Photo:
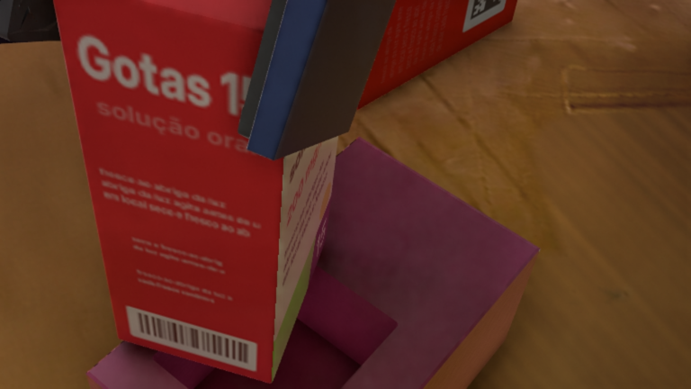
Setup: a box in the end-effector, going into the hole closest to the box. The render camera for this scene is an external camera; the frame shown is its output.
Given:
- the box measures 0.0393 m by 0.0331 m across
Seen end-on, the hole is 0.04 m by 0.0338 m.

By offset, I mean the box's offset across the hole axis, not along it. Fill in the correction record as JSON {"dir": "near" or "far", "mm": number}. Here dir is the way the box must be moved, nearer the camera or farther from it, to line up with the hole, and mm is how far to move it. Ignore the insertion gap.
{"dir": "near", "mm": 13.1}
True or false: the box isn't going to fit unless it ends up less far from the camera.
True
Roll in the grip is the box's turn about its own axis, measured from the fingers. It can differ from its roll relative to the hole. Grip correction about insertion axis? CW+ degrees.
+11°
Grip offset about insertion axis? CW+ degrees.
-11°
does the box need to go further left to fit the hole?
no
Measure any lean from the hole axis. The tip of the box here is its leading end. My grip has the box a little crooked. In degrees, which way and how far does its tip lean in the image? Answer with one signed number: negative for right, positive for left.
2°
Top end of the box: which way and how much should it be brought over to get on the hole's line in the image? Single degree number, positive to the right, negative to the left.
-2°
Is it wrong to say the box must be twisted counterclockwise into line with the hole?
Yes
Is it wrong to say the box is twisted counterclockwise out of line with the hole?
No
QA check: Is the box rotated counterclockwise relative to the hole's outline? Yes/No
Yes
